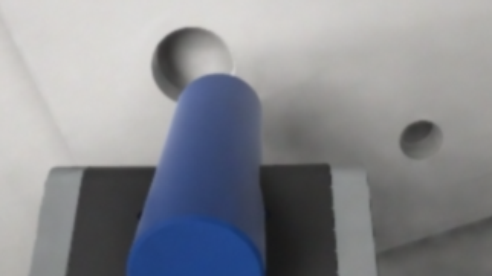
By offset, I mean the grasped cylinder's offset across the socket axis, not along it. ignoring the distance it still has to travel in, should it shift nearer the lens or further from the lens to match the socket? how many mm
nearer the lens, 1.8 mm

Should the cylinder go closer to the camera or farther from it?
Closer

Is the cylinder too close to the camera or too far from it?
Too far

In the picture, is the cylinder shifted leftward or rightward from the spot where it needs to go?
It's shifted rightward.

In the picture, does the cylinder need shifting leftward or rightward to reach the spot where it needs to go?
It needs shifting leftward.
